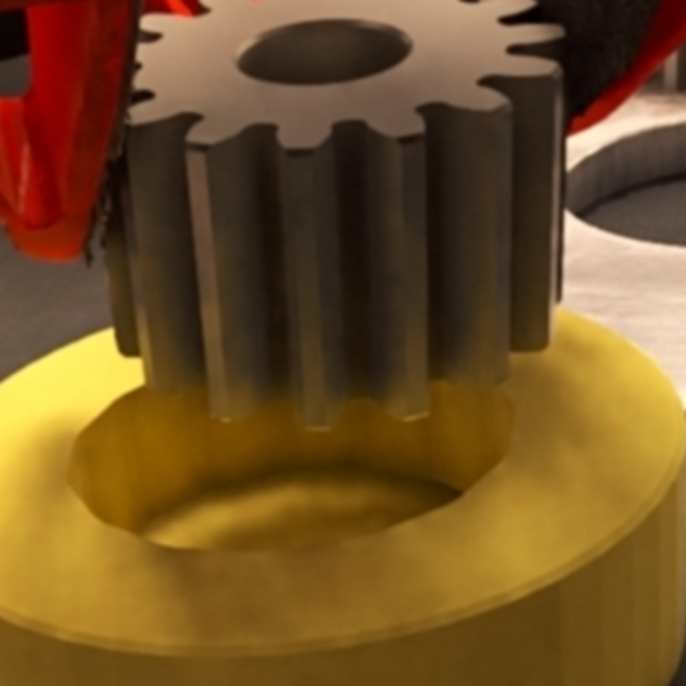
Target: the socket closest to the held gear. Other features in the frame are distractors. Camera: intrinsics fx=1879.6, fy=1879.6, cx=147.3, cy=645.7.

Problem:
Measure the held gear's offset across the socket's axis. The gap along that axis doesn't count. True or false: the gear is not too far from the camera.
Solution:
False

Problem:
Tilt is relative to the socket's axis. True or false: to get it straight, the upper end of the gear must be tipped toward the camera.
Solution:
False

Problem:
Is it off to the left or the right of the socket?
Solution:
right

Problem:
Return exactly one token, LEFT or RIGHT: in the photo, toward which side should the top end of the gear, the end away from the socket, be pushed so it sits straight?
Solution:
LEFT

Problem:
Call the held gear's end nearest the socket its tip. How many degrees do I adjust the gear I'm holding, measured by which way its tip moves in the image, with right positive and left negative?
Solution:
2.7°

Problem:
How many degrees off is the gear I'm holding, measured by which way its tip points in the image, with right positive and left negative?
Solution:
-2.7°
